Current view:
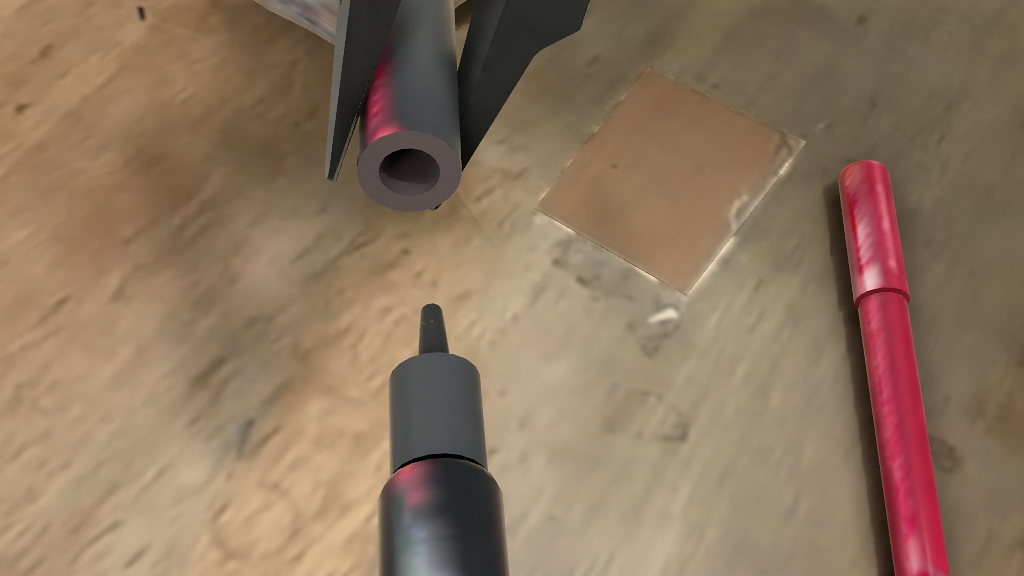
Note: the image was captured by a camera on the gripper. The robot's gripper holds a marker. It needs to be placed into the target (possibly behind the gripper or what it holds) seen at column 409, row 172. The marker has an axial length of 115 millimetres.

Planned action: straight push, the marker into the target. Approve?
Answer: Not yet. Shift the marker 3.0 mm to the left and 4.5 mm nearer to the camera. Then guide it straight in.
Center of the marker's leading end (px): [431, 309]
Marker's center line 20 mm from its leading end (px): [437, 430]
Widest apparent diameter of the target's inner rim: 62 px
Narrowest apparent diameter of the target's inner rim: 47 px
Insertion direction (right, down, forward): [-0.06, -0.71, 0.70]
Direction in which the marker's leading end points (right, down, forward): [-0.08, -0.73, 0.68]
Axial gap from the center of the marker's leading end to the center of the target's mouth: 23.4 mm
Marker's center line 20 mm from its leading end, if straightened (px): [432, 428]
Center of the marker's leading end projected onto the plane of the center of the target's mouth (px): [429, 195]
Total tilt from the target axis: 2°
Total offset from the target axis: 5.4 mm
